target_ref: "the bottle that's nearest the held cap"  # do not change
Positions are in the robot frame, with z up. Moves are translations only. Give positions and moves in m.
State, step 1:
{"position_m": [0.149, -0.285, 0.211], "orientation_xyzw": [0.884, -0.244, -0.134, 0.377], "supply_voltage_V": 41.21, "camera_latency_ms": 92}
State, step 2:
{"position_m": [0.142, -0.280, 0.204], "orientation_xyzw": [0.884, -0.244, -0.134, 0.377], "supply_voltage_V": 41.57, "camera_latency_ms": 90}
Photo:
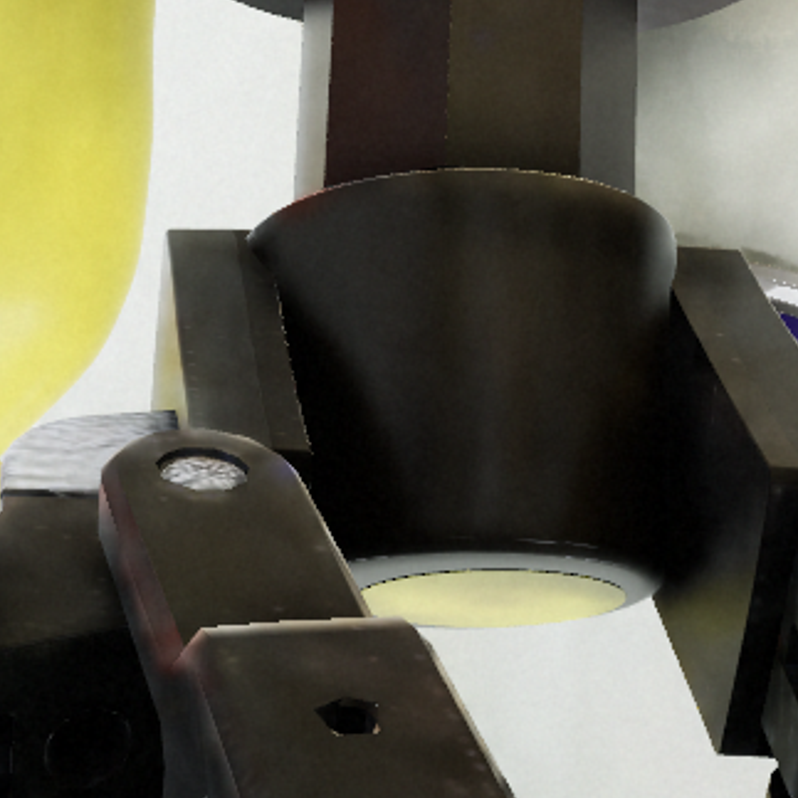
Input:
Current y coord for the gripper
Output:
-0.280 m

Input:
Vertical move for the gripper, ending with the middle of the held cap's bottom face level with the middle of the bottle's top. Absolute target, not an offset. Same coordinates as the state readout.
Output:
[0.142, -0.280, 0.200]

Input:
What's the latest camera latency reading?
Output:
90 ms

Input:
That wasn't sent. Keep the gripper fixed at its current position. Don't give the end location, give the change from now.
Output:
[0.000, 0.000, 0.000]
